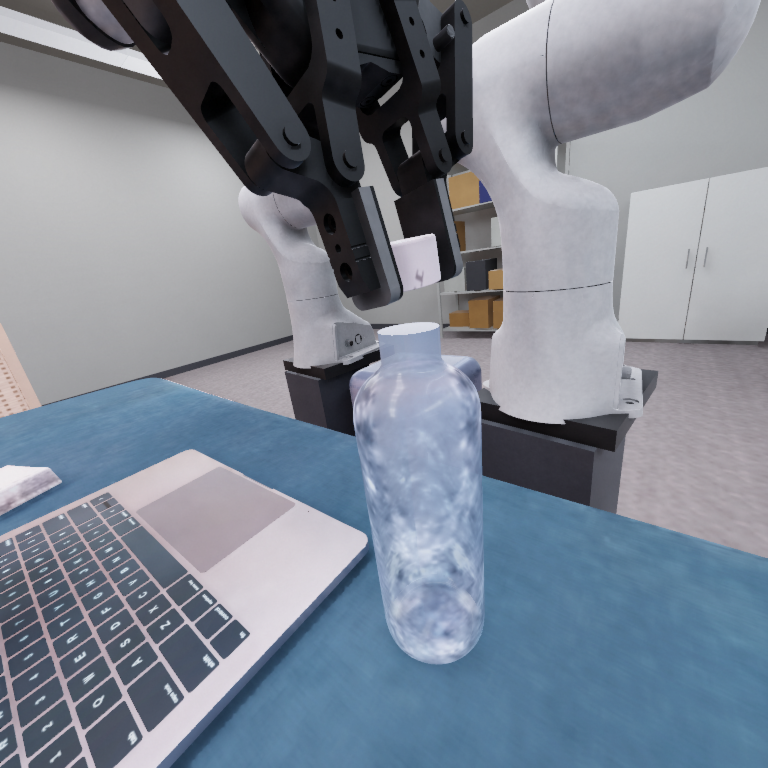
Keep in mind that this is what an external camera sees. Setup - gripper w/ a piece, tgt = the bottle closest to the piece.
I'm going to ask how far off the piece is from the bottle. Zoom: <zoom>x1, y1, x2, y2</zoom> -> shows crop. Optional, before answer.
<zoom>330, 200, 490, 360</zoom>
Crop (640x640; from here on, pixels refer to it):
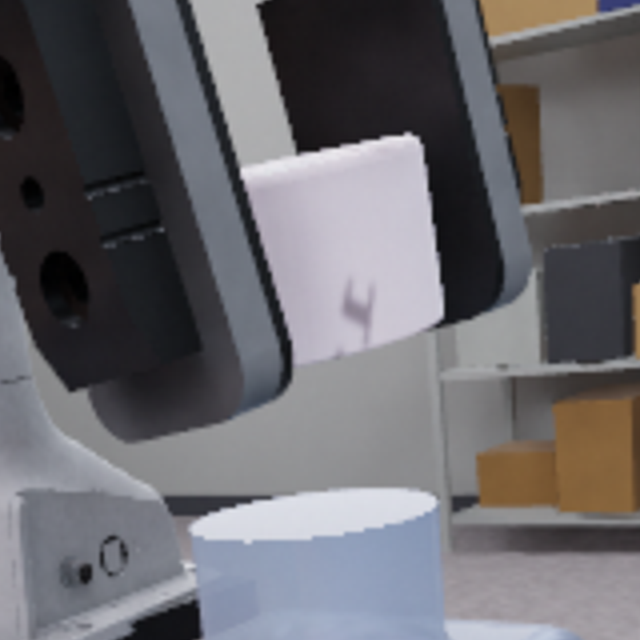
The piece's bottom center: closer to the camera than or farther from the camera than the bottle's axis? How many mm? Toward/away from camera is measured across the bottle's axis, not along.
Unclear from this view: somewhere between 2.0 mm farther and 12.0 mm farther. A closer look or another angle would help.
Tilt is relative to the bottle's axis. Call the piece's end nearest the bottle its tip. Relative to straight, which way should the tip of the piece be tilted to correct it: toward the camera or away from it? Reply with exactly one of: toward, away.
toward
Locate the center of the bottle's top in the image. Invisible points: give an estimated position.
(313, 513)
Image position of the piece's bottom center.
(289, 344)
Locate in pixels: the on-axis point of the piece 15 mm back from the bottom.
(263, 192)
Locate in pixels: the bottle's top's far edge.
(311, 492)
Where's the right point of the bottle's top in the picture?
(439, 498)
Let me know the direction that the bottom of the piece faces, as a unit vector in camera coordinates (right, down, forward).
[0.20, 0.90, 0.39]
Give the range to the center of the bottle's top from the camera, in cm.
14.5 cm
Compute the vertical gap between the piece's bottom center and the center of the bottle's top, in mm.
17.0 mm
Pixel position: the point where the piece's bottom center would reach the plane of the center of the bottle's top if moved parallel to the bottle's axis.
(306, 506)
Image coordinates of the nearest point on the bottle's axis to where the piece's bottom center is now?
(296, 346)
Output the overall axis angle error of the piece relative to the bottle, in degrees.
6 degrees
